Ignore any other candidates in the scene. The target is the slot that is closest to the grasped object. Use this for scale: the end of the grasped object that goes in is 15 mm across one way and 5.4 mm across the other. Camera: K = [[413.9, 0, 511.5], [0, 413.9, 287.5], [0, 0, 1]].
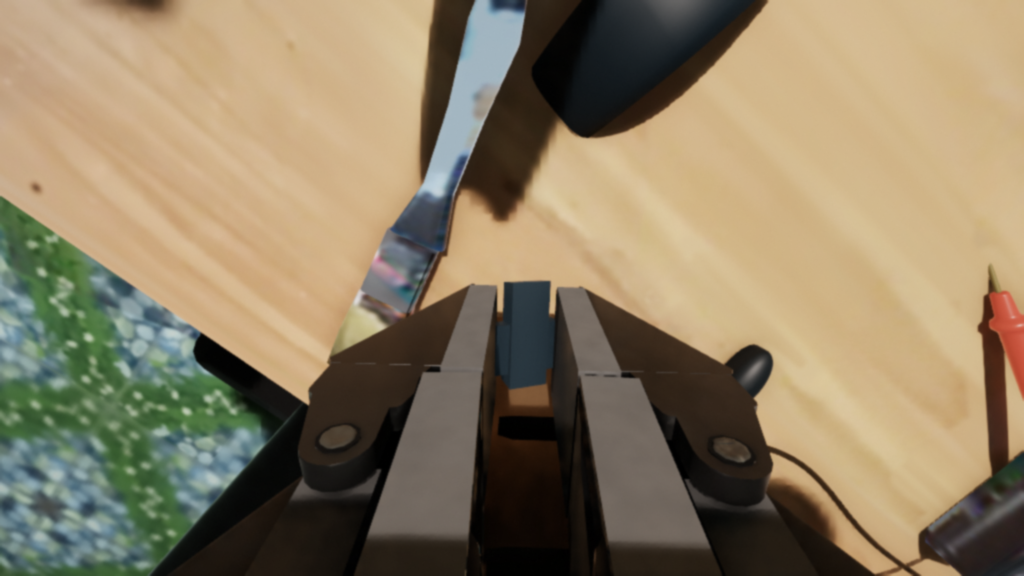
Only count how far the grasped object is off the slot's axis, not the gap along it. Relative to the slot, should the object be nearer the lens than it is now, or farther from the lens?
Farther
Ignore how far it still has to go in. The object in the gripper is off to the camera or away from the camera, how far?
To the camera, 1.9 mm.
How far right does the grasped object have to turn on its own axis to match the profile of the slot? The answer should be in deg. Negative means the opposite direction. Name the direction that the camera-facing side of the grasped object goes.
-25
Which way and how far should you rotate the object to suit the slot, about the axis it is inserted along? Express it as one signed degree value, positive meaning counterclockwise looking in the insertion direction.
-25°
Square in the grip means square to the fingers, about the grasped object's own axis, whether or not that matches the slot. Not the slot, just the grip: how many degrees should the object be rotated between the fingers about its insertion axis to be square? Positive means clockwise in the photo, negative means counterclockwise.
24°
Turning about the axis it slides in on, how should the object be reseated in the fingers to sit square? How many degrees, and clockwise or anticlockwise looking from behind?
24 degrees clockwise
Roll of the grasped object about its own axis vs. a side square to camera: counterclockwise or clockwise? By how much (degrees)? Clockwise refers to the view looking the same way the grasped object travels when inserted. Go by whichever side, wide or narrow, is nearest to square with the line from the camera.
Counterclockwise, 26 degrees
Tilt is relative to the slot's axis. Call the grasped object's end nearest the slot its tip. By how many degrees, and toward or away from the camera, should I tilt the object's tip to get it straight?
7 degrees, away from the camera.
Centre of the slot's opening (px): (536, 427)
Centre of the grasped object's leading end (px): (523, 382)
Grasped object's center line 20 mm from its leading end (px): (525, 297)
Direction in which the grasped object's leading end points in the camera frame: [-0.02, 0.98, 0.18]
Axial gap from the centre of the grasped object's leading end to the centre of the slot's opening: 13.6 mm
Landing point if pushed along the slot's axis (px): (522, 432)
